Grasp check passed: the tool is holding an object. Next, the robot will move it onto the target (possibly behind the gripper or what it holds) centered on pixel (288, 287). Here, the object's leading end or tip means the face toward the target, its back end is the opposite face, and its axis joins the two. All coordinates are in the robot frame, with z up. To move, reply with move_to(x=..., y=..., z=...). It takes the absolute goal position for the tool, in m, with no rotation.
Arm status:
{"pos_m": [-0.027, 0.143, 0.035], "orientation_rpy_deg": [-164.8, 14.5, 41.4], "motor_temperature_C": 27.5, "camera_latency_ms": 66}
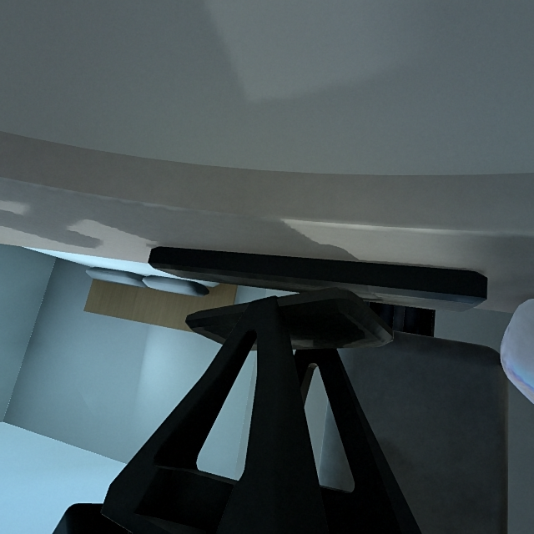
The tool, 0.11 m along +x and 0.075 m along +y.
move_to(x=0.083, y=0.218, z=0.035)
